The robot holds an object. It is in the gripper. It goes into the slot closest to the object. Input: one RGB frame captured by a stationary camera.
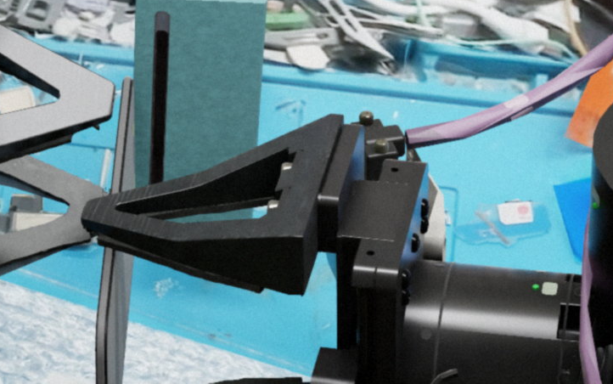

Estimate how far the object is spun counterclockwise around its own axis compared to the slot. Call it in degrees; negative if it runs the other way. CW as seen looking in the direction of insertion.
+2
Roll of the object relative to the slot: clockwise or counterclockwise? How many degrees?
Counterclockwise, 2 degrees
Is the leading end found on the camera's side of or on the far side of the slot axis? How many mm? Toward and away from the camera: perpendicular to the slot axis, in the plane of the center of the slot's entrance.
Far side, 14.2 mm
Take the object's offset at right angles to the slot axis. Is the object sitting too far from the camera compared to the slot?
Yes
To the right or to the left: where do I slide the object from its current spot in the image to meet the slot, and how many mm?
To the right, 8.9 mm
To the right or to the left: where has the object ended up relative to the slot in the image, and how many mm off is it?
To the left, 8.9 mm
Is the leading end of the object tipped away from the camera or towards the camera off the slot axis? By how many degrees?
Away, 1 degree
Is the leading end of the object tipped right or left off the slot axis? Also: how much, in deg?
Right, 1 degree
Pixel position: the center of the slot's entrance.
(158, 121)
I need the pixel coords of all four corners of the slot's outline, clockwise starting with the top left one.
(155, 30), (168, 30), (161, 207), (149, 206)
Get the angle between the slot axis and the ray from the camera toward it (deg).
34 degrees
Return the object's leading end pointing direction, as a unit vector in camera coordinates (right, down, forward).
[-0.01, -0.57, 0.82]
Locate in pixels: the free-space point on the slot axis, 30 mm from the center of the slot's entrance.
(155, 171)
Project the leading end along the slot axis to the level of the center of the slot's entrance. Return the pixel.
(130, 153)
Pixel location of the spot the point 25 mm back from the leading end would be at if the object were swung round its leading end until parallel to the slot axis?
(126, 196)
